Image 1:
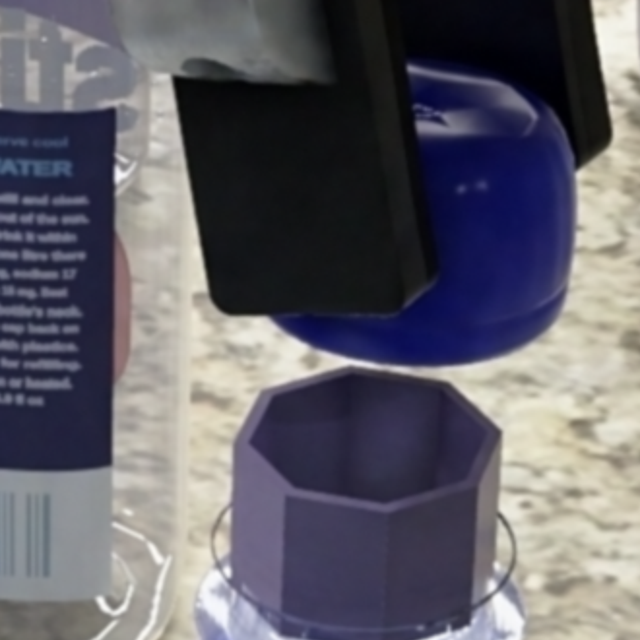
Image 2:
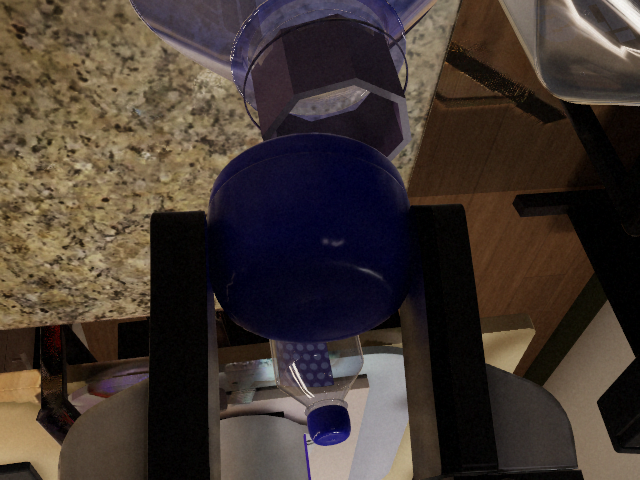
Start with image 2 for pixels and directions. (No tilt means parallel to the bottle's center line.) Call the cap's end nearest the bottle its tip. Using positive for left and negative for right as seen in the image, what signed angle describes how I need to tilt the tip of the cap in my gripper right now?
6°

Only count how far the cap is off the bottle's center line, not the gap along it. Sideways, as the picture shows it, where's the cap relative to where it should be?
Too far left

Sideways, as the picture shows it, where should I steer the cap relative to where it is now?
Further right

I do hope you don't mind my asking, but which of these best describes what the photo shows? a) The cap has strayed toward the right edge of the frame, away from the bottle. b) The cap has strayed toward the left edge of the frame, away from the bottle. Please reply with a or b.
b

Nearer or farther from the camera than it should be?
nearer
